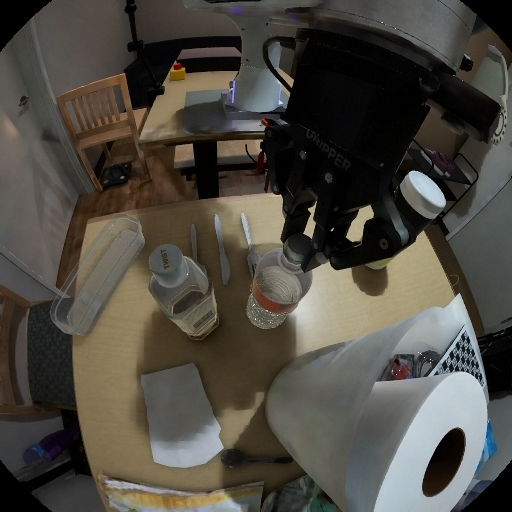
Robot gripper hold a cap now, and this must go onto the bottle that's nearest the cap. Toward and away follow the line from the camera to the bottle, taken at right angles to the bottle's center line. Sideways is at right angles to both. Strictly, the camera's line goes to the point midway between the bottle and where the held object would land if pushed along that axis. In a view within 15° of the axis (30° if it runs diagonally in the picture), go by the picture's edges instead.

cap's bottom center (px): [298, 251]
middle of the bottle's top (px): [295, 254]
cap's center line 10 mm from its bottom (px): [300, 244]
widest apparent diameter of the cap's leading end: 32 px
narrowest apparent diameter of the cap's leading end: 25 px
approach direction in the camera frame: [-0.10, 0.49, 0.87]
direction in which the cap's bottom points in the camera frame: [-0.06, 0.57, 0.82]
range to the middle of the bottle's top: 21.2 cm
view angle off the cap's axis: 38°
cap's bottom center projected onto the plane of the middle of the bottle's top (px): [297, 252]
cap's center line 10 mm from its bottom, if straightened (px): [301, 245]
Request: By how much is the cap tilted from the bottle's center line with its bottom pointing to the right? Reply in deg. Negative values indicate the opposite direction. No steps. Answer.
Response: 5
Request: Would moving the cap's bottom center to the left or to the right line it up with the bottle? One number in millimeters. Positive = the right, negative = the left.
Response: -1
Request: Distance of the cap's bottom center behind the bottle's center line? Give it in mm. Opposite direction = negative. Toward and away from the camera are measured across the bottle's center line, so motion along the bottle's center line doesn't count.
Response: 3
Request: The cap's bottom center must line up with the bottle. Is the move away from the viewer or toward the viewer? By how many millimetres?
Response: 3 mm toward
